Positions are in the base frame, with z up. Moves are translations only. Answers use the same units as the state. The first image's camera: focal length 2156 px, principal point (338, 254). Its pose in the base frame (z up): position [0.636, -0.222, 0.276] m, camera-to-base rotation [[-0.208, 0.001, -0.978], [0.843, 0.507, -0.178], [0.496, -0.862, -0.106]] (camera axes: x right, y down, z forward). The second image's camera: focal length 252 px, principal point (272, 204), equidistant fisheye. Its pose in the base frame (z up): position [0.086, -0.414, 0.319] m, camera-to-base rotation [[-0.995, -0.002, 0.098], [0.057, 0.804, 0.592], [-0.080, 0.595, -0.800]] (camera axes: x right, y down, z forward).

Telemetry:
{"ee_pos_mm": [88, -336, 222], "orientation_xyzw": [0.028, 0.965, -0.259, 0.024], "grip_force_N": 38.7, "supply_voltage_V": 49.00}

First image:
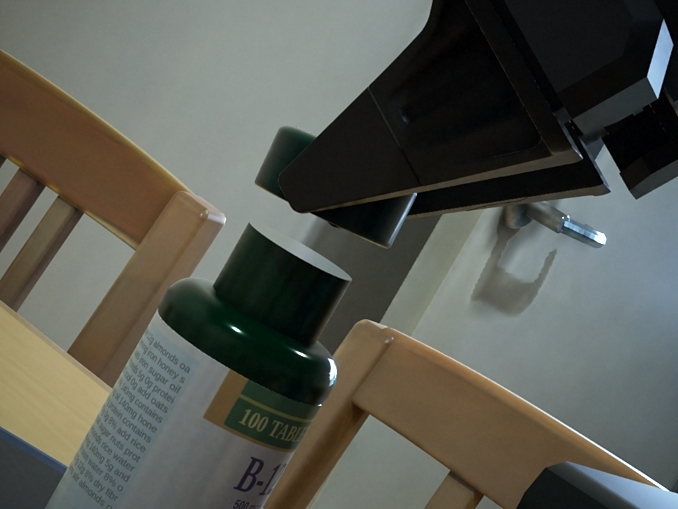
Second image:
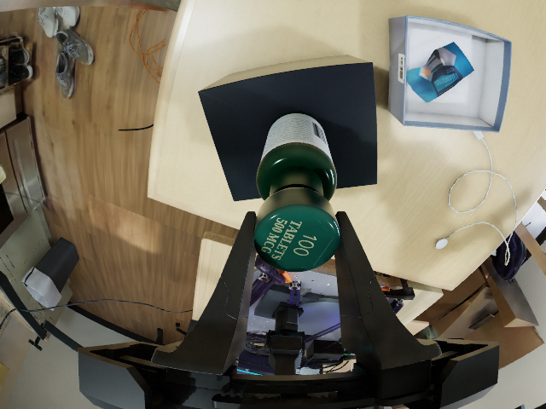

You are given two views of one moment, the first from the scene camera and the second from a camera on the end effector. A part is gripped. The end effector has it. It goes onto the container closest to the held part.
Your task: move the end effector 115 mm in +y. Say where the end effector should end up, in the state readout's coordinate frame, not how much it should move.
[88, -221, 222]
